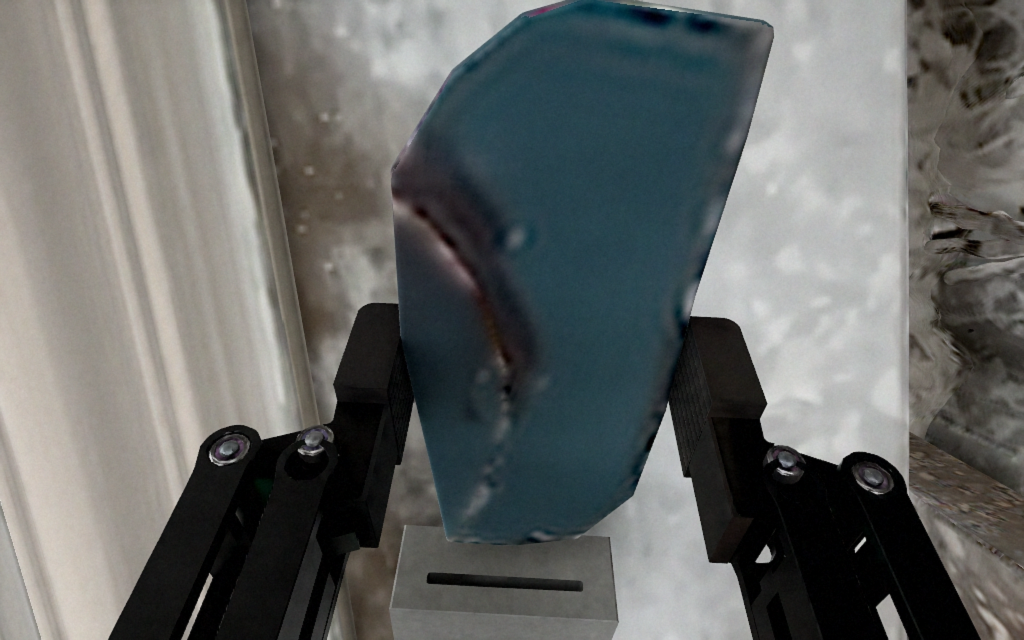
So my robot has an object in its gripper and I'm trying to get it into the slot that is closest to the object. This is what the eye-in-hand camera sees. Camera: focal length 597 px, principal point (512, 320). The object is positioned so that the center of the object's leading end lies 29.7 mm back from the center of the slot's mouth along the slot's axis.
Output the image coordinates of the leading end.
(529, 541)

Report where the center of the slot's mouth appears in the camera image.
(505, 582)

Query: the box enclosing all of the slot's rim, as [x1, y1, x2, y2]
[427, 572, 583, 591]

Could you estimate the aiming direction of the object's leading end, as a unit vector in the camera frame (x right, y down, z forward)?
[-0.06, 0.76, 0.65]

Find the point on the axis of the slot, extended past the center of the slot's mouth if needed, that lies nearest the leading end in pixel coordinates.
(511, 521)

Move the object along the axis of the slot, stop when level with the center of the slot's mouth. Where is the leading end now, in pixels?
(520, 601)

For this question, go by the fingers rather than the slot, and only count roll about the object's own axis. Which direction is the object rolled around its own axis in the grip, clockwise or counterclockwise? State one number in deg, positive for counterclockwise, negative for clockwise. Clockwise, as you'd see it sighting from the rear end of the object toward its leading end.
7

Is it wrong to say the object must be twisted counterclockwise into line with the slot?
Yes

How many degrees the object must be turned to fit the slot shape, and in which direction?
7° clockwise

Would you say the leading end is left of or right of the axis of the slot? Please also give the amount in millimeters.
right, 4 mm

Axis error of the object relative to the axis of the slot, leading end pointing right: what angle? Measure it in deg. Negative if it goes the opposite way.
0

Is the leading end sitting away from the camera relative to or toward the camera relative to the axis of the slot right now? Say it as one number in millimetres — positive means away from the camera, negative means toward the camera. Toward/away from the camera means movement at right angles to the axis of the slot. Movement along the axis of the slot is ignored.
-4
